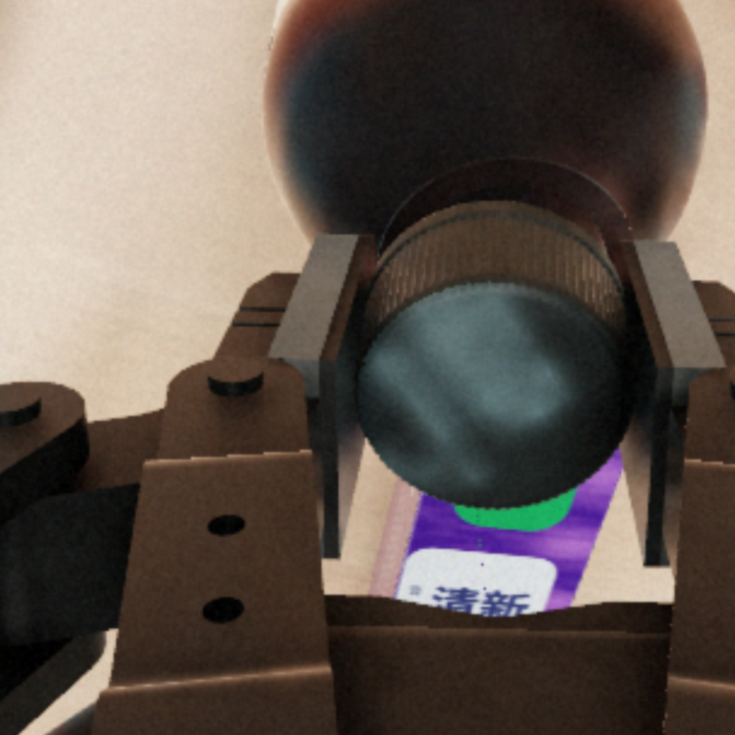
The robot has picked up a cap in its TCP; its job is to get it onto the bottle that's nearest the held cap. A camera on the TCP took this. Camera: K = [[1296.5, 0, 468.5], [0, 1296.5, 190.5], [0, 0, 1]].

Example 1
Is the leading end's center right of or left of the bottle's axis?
left
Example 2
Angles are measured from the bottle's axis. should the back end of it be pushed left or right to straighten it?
right
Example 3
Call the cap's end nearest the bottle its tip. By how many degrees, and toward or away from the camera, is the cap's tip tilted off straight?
8 degrees, away from the camera.
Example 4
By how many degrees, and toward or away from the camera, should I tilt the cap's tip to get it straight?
8 degrees, toward the camera.
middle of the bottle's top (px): (507, 270)
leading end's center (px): (494, 317)
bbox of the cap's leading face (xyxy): [364, 199, 626, 424]
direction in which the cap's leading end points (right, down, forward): [0.02, -0.43, 0.90]
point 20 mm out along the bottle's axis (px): (522, 378)
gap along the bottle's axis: 9.1 mm
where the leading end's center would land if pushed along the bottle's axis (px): (489, 270)
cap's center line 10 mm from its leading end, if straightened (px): (501, 373)
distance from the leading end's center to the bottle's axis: 2.2 mm
